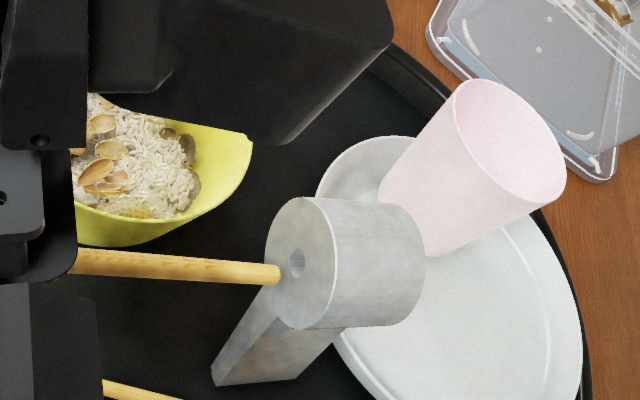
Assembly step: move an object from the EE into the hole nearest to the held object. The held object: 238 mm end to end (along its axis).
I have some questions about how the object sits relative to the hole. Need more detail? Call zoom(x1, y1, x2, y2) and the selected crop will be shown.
zoom(210, 200, 350, 340)
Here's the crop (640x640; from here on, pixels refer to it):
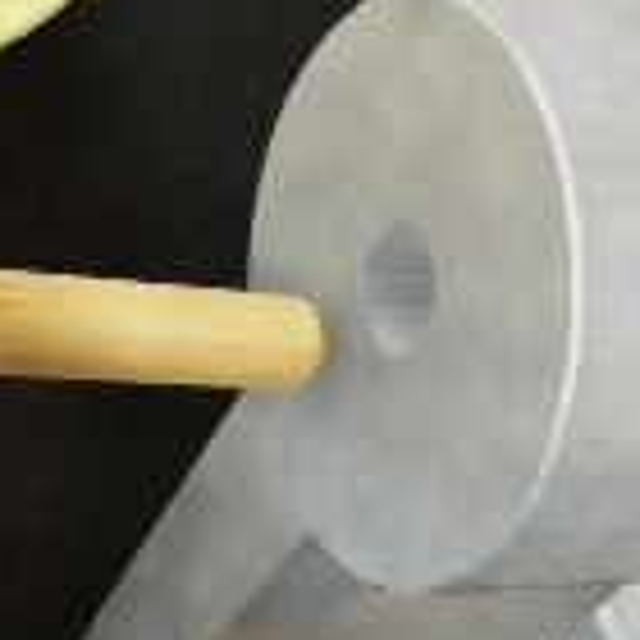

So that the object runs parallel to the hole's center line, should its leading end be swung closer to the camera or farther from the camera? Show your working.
If it were straight, the object would be seen about 59° from end-on
It's seen about 54° from end-on
Its back end leans 59 - 54 = 5° closer to the camera, so its leading end points farther from the camera
Answer: closer

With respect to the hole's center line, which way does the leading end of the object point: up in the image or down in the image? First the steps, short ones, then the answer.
Leading end at [302, 344]
10 mm back along its center line: [196, 336]
If it were straight, that would be at [190, 344]
The difference has a component of 8.4 px up in the image
At about 13.22 px/mm, that's 8.4 / 13.22 = 0.6 mm
Its back end leans asin(0.6 / 10) = 3° that way, so its leading end points down in the image
Answer: down

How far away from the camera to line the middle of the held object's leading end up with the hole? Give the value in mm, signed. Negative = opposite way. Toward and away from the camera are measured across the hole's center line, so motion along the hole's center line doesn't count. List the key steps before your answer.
Leading end at [302, 344], hole at [398, 288]
Gap along the axis ≈ 10.4 mm
Pushed straight in, it lands at [415, 344]
Its miss has a component of 16.9 px closer to the camera
Scale that way ≈ 6.81 px/mm
Offset = 16.9 / 6.81 = 2.5 mm
Answer: 2.5
